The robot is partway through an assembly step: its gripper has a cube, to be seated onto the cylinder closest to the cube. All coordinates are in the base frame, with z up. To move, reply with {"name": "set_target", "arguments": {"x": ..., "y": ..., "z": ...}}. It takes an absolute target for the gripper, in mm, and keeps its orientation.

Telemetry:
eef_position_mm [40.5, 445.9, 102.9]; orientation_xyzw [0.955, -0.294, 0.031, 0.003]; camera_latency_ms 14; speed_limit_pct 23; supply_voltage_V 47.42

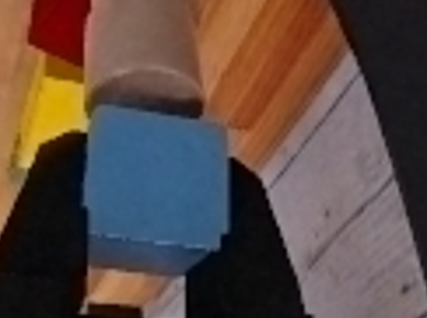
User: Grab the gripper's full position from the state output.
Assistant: [40.5, 445.9, 102.9]
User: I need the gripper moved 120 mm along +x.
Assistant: {"name": "set_target", "arguments": {"x": 160.5, "y": 445.9, "z": 102.9}}
